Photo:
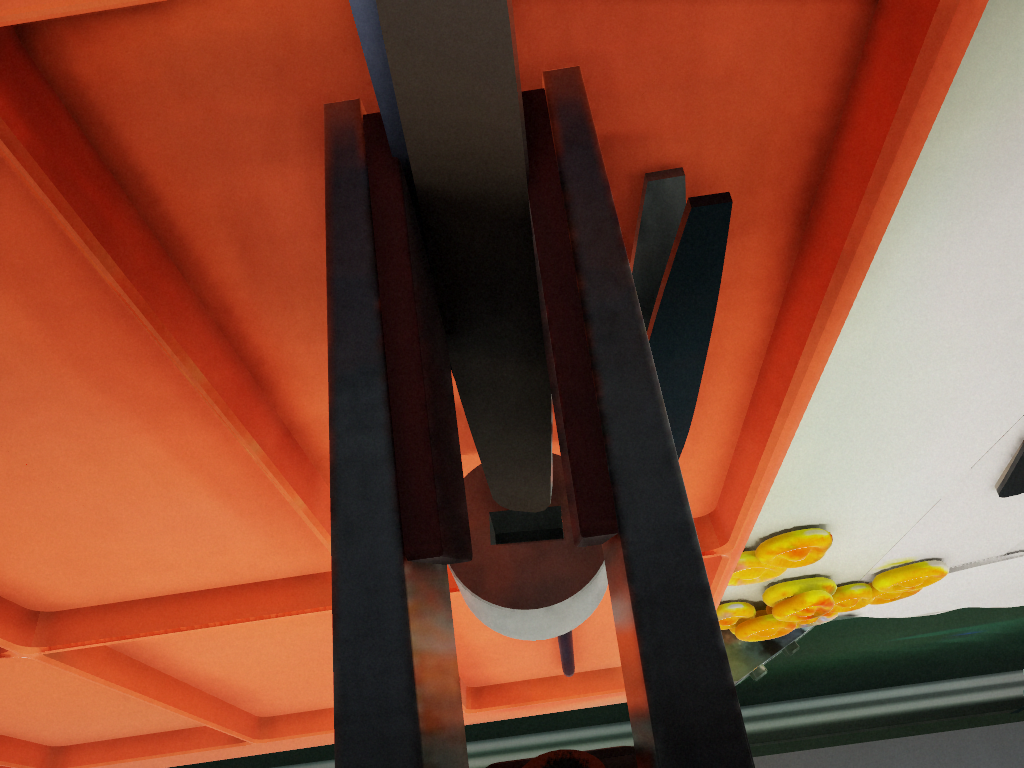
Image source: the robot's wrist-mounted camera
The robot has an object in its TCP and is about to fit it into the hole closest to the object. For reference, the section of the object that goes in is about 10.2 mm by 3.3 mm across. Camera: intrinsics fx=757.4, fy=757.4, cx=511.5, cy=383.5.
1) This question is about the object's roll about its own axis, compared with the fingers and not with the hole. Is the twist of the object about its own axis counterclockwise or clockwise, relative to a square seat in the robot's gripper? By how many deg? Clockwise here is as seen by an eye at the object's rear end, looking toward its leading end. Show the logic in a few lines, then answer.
Across its leading end, its midline runs from (502, 500) to (546, 504)
Square in the fingers, that would run from (502, 505) to (546, 499)
So it's rolled about 14° clockwise
Answer: clockwise, 14 degrees
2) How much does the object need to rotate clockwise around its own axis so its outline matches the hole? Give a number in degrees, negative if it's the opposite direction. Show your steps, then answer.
Across its leading end, its midline runs from (502, 500) to (546, 504)
Matched to the hole, that would run from (502, 504) to (546, 500)
So it's rolled about 11° clockwise
Answer: -11
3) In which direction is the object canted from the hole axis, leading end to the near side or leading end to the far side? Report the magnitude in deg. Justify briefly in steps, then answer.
If it were straight, the object would be seen about 24° from end-on
It's seen about 25° from end-on
Its rear end leans 25 - 24 = 1° to the far side, so its leading end points to the near side
Answer: near side, 1 degree
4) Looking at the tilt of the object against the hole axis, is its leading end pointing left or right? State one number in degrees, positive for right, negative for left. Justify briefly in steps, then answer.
Leading end at (524, 502)
50 mm back along its center line: (489, 323)
If it were straight, that would be at (492, 325)
The difference has a component of 2.3 px left
At about 8.57 px/mm, that's 2.3 / 8.57 = 0.3 mm
Its rear end leans asin(0.3 / 50) = 0° that way
Answer: 0
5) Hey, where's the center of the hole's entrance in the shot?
(526, 525)
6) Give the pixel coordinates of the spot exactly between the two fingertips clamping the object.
(467, 162)
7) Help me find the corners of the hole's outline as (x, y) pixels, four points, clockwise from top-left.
(489, 511), (560, 505), (564, 538), (490, 545)
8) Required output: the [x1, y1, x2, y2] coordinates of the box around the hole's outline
[489, 505, 564, 545]
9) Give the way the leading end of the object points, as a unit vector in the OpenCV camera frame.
[0.09, 0.55, 0.83]
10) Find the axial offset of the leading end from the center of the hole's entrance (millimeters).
9.8 mm
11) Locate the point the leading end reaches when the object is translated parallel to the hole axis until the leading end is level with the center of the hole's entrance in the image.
(528, 524)
